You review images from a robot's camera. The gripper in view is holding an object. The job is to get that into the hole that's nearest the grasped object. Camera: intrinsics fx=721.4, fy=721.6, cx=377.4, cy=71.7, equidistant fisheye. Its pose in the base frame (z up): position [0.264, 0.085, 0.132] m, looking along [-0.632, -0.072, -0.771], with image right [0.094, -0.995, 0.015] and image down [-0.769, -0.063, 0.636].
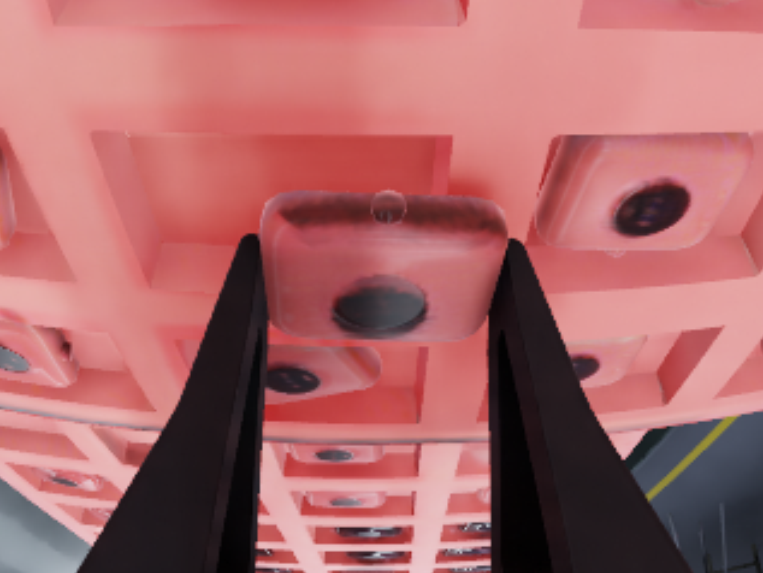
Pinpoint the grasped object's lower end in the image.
(380, 255)
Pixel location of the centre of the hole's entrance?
(278, 225)
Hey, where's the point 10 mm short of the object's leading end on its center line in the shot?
(380, 300)
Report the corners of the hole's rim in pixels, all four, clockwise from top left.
(87, 129), (457, 133), (434, 296), (146, 289)
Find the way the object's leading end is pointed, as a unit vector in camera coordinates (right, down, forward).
[-0.01, -0.59, 0.81]
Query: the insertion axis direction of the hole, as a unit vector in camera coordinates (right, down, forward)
[-0.02, -0.64, 0.77]
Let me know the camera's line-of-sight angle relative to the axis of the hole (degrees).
52°
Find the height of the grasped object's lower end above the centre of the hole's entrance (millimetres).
6.7 mm
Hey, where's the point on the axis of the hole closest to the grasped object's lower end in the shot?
(275, 254)
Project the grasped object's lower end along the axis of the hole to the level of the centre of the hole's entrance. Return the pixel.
(379, 226)
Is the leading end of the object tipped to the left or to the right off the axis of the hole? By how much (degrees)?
right, 1°
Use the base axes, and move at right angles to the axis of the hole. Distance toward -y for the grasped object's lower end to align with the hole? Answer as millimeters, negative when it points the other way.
-18.7
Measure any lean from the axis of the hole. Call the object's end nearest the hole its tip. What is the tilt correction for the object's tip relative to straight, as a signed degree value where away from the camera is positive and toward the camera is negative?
-3°
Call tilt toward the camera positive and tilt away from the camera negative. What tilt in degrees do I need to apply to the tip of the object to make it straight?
+3°
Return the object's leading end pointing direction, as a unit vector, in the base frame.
[-0.06, -0.01, -1.00]
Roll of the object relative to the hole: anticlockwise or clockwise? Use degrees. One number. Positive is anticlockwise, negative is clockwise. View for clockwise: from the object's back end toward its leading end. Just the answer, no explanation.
-3
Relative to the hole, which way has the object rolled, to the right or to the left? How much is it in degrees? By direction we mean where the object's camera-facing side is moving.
right, 3°
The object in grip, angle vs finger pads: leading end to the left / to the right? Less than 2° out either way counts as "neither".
neither
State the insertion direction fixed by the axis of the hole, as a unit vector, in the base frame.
[0.00, 0.00, -1.00]
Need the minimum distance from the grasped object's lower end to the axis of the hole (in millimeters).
18.8 mm
